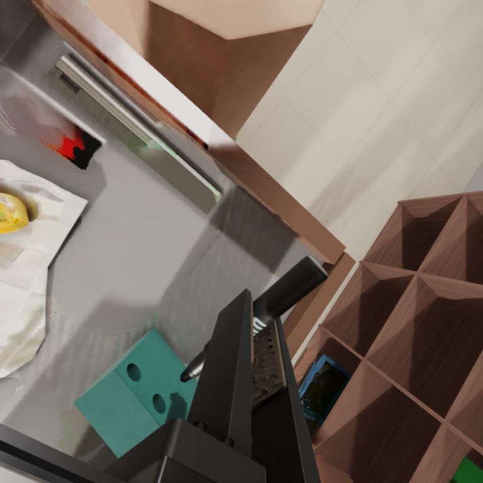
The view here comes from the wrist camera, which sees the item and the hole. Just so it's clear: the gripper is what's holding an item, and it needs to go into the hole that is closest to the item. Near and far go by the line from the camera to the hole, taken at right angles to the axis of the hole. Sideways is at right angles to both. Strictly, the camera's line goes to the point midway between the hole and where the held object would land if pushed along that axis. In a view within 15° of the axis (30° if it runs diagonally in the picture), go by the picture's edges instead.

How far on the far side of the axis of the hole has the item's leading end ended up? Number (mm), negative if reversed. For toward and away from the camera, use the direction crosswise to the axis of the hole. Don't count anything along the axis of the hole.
8
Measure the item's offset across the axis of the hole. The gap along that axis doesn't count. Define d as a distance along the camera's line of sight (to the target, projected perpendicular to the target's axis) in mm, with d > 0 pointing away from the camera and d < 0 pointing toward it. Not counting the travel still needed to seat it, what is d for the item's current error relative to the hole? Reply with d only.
8
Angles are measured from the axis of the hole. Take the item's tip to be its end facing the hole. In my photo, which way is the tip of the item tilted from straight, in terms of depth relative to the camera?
Away from the camera
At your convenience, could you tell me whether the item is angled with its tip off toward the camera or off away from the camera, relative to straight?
Away
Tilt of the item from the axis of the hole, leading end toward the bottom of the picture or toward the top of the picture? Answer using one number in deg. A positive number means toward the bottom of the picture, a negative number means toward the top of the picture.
-1
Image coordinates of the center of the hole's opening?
(159,403)
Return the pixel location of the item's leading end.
(180,380)
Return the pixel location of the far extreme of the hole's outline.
(163,399)
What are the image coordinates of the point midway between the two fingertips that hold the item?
(249,315)
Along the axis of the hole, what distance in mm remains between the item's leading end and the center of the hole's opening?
15 mm
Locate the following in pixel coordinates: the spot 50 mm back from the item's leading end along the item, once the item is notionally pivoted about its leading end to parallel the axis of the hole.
(236,331)
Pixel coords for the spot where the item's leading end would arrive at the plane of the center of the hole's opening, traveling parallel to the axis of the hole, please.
(163,395)
